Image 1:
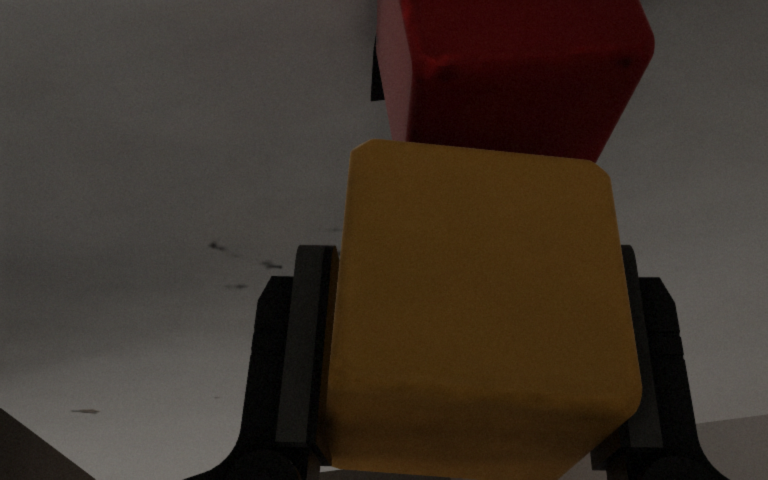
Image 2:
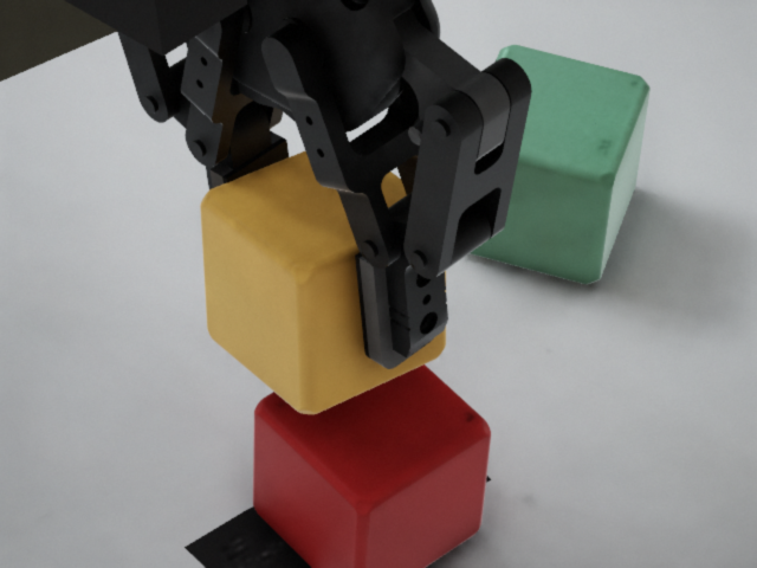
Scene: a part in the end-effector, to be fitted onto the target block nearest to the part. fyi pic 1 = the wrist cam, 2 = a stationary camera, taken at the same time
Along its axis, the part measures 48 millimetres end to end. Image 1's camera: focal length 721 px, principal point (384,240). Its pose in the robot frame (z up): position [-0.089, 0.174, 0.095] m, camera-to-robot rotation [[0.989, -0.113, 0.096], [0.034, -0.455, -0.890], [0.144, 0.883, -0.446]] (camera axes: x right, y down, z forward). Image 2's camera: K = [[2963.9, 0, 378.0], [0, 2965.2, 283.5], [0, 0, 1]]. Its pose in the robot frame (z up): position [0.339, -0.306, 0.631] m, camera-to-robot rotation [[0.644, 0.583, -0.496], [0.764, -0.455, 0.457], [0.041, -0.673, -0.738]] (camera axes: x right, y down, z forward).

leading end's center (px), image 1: (459,217)
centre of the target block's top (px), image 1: (517,132)
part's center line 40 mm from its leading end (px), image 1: (461,400)
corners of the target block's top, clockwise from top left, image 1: (417,70), (662,47), (591,178), (402,198)
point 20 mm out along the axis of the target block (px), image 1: (539,212)
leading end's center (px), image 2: (326,347)
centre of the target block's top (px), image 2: (373,413)
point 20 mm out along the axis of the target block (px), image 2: (376,365)
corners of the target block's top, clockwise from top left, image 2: (251,401), (382,322), (494,425), (363,509)
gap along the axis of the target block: 16.7 mm
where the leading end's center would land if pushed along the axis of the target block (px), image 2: (324,387)
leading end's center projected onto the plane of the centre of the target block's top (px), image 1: (444,151)
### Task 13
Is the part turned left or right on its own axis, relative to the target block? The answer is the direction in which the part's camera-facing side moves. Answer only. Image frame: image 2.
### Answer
left
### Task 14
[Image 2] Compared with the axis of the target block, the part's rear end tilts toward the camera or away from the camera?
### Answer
away
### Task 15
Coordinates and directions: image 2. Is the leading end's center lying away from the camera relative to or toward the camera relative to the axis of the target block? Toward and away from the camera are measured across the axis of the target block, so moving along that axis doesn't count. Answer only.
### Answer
away
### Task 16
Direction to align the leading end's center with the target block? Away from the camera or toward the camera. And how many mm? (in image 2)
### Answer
toward, 8.5 mm
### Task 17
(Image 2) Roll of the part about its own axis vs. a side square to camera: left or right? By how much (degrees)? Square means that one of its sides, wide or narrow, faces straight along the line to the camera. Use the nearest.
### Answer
right, 34.8°
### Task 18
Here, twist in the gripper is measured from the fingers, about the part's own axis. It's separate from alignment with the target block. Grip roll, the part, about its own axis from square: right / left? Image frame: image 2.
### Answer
left
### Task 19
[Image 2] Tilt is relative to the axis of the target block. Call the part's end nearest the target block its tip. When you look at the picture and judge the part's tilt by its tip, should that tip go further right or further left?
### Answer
The tip should go further left.
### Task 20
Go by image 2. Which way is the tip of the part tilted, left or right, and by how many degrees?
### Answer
Right, 3.4 degrees
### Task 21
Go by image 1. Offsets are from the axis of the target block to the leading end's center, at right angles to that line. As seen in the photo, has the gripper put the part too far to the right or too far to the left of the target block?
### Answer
It has put it too far to the left.
